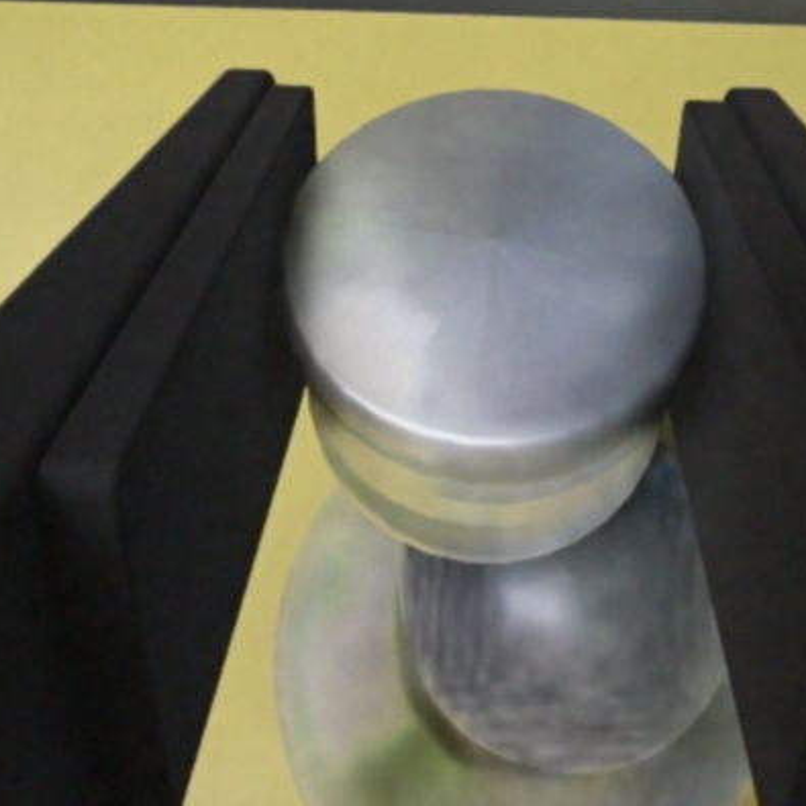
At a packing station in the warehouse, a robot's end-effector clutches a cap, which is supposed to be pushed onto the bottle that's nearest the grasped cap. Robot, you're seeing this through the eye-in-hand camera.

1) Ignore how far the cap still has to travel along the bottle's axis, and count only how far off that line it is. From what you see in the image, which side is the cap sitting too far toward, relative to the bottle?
The left

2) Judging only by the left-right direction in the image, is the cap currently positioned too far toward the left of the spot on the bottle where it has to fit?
Yes

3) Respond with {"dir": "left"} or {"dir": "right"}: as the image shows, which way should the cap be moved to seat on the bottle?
{"dir": "right"}

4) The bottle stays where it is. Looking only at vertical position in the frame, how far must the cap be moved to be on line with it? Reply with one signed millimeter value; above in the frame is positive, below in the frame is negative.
-13.8 mm

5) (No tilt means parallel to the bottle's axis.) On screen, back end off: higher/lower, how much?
Higher, 7°

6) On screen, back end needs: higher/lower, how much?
Lower, 7°
